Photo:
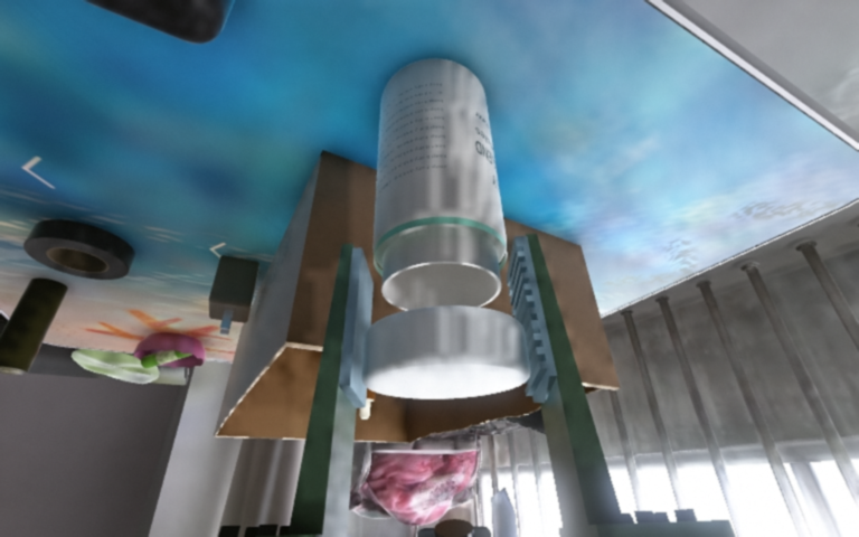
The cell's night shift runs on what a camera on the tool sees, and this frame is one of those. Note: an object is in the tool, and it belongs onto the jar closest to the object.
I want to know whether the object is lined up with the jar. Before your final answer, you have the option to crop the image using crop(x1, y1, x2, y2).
crop(340, 150, 600, 410)
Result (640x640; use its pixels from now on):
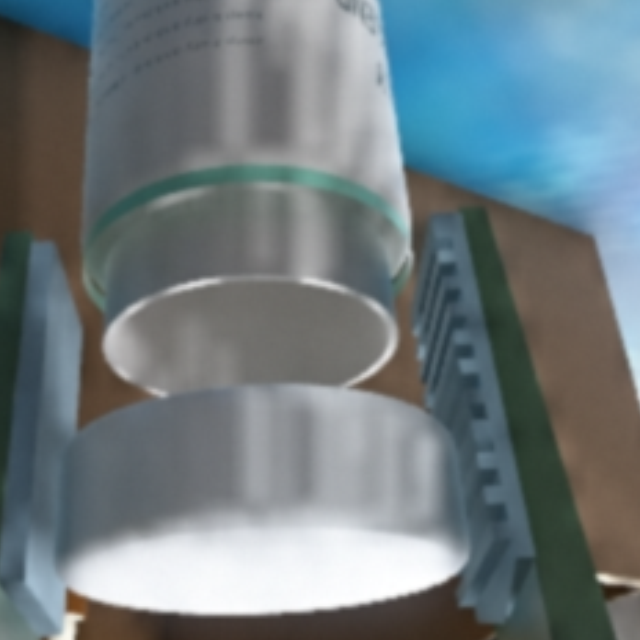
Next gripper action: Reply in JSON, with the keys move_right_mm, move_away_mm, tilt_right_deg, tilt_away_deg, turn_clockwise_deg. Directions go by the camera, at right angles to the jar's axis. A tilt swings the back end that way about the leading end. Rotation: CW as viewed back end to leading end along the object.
{"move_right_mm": -0.1, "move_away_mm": 7.5, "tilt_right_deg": 0, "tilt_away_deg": -1, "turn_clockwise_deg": 0}
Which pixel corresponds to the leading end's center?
(255, 456)
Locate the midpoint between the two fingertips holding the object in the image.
(246, 277)
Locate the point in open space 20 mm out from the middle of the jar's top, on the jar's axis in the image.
(256, 481)
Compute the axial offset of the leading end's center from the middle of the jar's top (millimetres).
19.1
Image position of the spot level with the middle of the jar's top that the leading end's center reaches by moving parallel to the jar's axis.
(250, 325)
